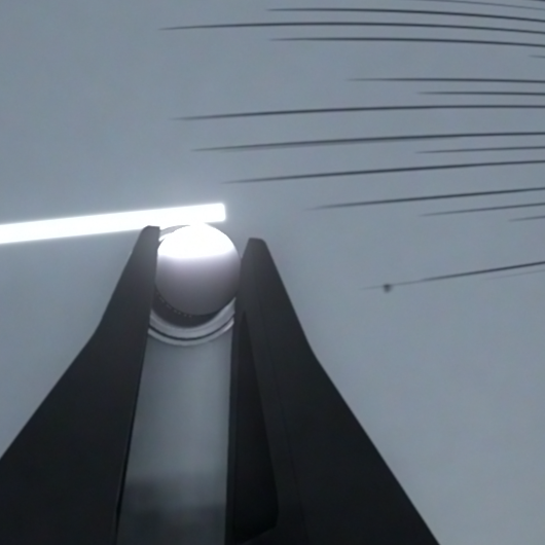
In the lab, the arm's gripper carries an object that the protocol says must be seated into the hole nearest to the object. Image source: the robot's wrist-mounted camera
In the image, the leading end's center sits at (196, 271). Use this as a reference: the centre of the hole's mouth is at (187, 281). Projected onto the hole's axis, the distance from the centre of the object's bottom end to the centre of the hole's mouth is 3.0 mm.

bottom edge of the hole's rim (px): (187, 331)
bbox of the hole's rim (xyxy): [137, 232, 235, 330]
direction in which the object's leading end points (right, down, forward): [-0.13, 0.12, 0.98]
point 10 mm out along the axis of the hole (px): (190, 278)
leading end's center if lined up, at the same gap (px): (188, 280)
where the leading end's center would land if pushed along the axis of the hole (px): (195, 272)

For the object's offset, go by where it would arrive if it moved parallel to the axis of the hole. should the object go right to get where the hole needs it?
no

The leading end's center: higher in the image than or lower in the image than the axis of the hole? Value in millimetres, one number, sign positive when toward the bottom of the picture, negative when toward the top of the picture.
-2.0

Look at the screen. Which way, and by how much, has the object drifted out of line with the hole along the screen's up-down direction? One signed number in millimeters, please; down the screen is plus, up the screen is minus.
-2.0 mm
